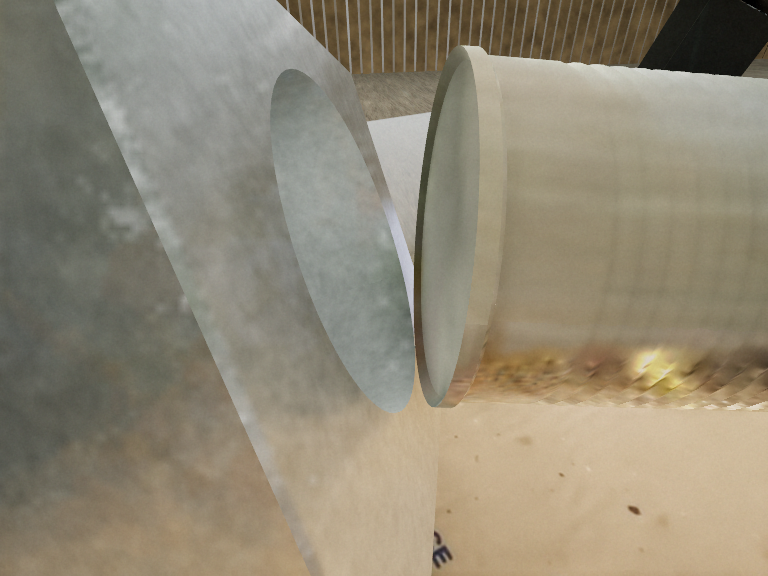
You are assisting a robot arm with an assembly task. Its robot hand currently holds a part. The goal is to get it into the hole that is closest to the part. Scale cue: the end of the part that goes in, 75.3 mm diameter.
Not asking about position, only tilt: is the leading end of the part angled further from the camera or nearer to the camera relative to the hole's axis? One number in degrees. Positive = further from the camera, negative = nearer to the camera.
-14
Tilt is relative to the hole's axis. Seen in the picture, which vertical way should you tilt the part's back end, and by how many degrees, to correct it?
Up, 21°
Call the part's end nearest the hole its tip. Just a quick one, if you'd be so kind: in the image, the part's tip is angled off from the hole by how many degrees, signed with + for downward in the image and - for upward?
-21°
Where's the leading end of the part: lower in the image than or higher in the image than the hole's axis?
Lower
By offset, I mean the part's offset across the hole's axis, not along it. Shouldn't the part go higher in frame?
Yes
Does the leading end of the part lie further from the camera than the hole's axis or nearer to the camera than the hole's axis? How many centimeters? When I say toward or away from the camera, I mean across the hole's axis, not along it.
Further, 0.1 cm
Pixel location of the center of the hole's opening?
[363, 242]
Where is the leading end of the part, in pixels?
[433, 234]
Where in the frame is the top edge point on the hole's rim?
[309, 74]
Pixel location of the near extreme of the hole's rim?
[296, 258]
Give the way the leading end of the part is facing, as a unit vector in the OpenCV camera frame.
[-1.00, -0.05, -0.04]
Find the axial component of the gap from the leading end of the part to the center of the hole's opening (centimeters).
1.6 cm
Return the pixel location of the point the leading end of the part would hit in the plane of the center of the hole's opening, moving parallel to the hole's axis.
[367, 255]
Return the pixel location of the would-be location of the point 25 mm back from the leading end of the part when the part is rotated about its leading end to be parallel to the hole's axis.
[547, 198]
